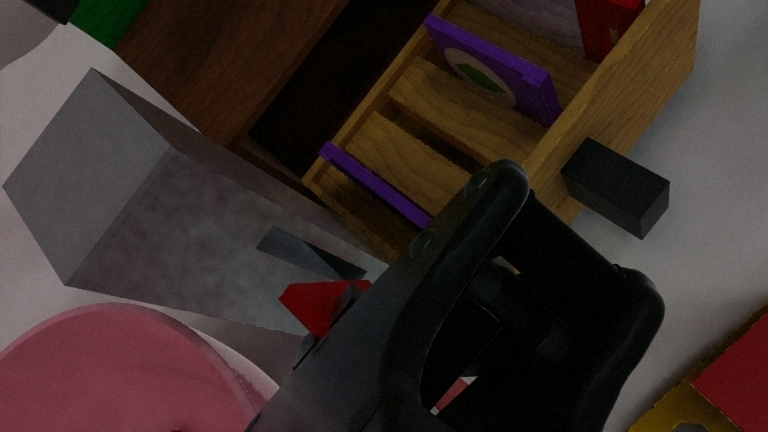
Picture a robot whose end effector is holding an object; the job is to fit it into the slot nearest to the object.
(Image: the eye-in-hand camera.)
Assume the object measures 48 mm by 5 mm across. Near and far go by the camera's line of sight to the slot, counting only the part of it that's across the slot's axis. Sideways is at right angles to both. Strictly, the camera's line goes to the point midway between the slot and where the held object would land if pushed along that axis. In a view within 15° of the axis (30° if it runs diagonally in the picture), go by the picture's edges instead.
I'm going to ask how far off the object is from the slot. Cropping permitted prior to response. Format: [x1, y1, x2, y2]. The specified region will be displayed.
[230, 142, 520, 432]
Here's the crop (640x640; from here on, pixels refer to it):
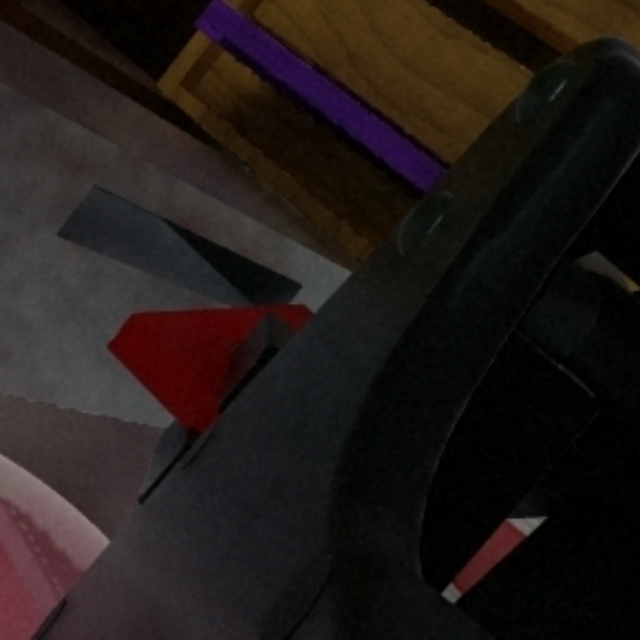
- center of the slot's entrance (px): x=196, y=263
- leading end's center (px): x=218, y=321
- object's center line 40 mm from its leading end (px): x=463, y=558
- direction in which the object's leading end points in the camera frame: [-0.71, -0.62, 0.32]
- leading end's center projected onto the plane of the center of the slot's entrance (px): x=186, y=291
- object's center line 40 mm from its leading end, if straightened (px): x=453, y=549
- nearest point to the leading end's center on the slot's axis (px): x=228, y=294
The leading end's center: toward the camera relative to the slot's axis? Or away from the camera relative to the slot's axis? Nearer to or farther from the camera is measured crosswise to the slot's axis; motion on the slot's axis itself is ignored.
away
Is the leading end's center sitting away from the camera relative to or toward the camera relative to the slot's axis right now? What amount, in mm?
away, 3 mm
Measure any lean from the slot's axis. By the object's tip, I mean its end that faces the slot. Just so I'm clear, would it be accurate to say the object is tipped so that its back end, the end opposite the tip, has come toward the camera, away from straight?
No
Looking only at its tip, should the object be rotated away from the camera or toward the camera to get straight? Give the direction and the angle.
Away from the camera, 13°
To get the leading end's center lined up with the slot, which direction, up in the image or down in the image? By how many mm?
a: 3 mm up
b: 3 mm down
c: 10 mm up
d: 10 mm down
a
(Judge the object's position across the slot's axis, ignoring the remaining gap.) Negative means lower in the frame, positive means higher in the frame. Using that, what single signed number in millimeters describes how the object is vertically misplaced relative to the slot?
-3 mm
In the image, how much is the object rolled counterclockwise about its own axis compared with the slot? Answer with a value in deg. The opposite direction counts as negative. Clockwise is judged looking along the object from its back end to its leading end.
+7
